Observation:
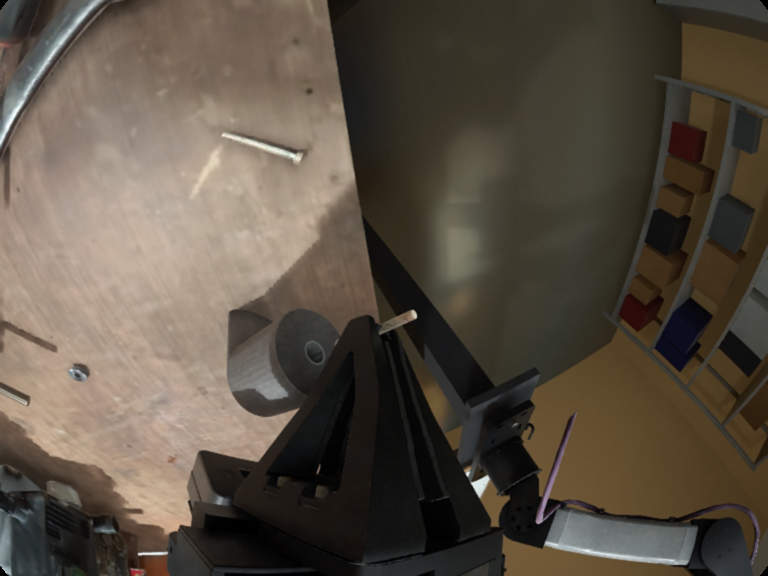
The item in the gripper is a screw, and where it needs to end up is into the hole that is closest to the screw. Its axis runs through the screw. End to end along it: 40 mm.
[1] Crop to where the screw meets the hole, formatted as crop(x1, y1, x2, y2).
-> crop(260, 310, 360, 410)
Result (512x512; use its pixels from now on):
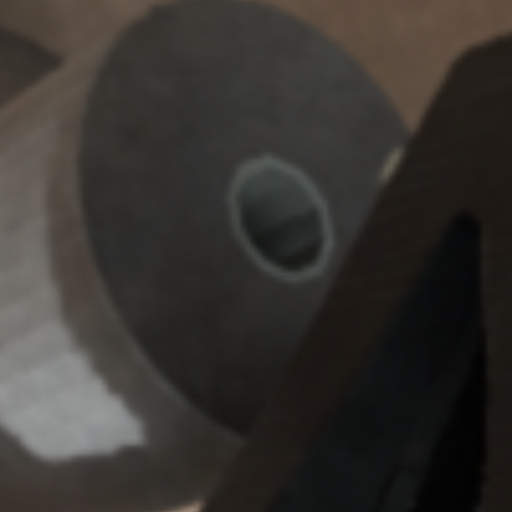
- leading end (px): (412, 188)
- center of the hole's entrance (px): (281, 218)
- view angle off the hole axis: 45°
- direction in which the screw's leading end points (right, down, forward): [-0.70, 0.39, 0.60]
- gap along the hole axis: 1.71 cm
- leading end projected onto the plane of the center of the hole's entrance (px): (280, 250)

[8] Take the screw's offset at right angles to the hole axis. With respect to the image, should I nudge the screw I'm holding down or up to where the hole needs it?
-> up

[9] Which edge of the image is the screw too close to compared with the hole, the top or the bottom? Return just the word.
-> bottom

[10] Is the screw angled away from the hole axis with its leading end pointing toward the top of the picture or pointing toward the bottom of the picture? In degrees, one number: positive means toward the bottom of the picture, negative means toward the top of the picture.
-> -1

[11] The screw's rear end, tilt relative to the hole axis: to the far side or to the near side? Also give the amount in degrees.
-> near side, 7°

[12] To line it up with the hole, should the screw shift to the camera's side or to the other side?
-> the other side
